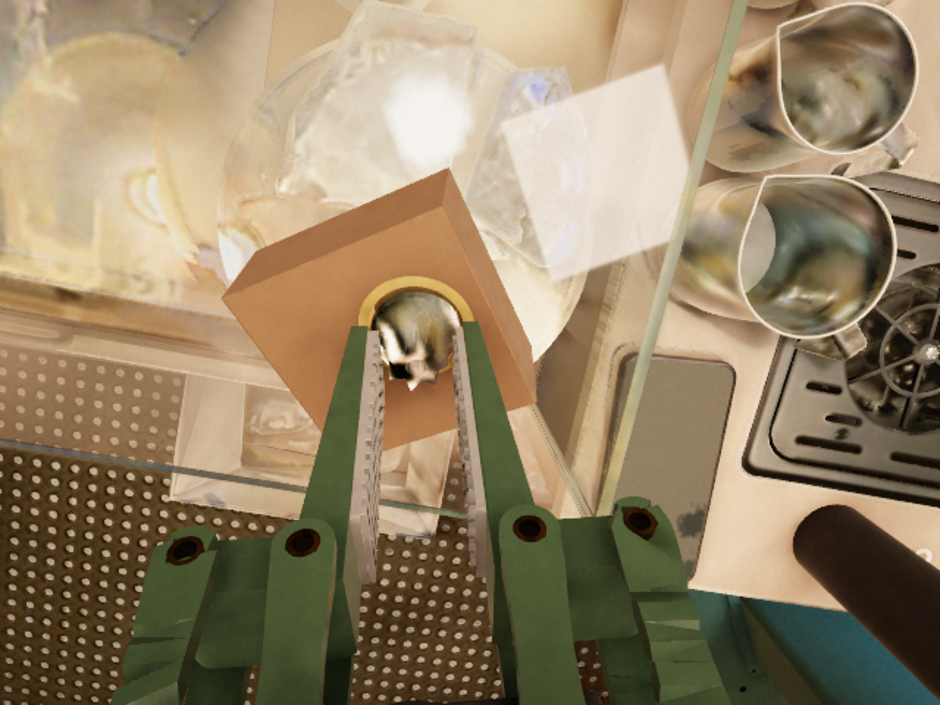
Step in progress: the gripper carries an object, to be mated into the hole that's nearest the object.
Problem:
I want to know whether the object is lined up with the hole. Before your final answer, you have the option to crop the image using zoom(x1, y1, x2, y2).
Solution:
zoom(310, 210, 500, 400)
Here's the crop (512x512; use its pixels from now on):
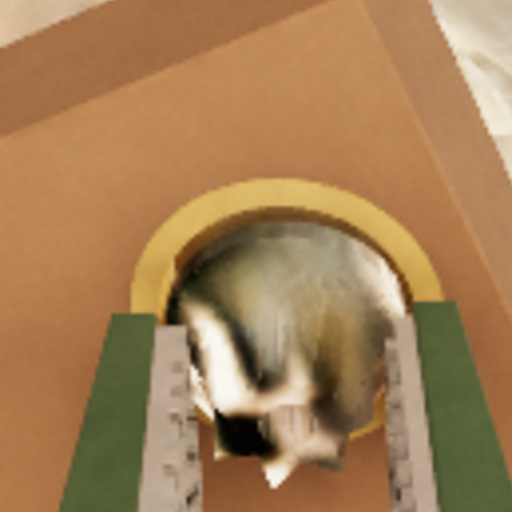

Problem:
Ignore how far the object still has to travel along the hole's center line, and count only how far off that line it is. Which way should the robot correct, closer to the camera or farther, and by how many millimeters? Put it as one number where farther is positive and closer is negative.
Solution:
+1.7 mm

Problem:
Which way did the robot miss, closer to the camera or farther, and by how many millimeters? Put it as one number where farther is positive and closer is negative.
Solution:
-1.7 mm

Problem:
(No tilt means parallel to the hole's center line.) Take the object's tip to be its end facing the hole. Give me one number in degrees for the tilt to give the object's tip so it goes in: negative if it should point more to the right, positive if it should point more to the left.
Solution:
-7°

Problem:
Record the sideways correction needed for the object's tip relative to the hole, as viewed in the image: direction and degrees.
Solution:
Right, 7°
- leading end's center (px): [285, 322]
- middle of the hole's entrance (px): [288, 319]
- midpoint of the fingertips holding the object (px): [291, 415]
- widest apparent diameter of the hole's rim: 258 px
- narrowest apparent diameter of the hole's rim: 215 px
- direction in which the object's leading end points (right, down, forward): [-0.08, -0.62, 0.78]
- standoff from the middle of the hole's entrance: 0.32 cm
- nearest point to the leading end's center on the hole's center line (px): [285, 334]
